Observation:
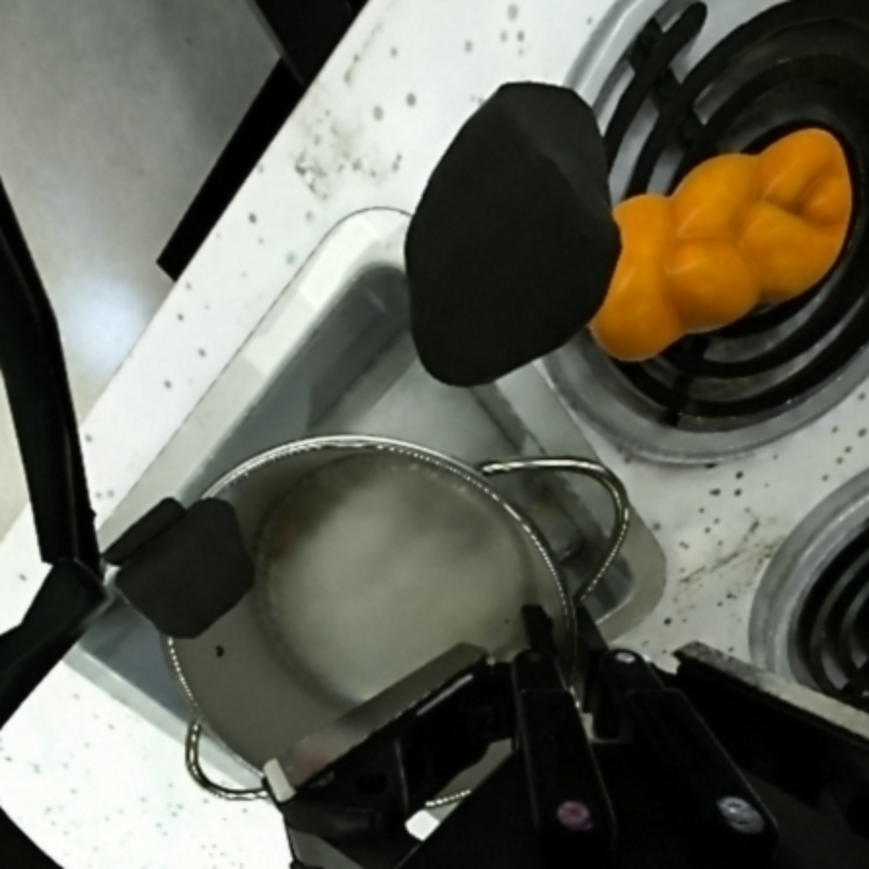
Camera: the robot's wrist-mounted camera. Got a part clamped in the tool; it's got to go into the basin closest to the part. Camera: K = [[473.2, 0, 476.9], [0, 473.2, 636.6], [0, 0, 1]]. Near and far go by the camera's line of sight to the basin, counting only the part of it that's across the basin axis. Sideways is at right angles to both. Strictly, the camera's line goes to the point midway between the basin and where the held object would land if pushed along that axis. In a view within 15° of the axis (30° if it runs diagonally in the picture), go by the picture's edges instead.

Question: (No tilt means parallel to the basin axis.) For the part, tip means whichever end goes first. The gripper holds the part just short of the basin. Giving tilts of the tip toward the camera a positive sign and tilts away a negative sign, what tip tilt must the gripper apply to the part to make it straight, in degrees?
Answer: +3.8°

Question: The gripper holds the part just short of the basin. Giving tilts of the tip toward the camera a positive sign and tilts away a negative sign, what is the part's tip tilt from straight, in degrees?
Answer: -3.8°

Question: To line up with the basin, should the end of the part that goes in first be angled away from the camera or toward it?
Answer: toward

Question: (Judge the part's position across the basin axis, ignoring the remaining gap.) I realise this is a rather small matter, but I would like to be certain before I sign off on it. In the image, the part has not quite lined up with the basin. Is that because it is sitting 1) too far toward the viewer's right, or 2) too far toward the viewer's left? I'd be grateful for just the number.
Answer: 1

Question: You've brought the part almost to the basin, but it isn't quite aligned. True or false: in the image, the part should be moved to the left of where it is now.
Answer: True

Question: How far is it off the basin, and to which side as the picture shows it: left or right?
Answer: 18.1 mm to the right

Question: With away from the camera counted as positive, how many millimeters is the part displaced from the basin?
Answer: -26.2 mm
